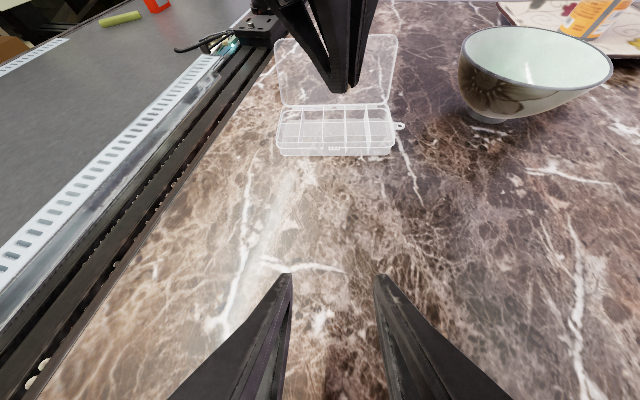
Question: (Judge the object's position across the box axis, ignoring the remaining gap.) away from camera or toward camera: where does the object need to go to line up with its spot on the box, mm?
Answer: away from camera, 6.9 mm
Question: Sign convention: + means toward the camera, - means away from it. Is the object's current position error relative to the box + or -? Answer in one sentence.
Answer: The error is +.
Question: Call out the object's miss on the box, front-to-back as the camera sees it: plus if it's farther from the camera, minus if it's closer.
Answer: -6.9 mm
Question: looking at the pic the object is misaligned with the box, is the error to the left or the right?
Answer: to the right
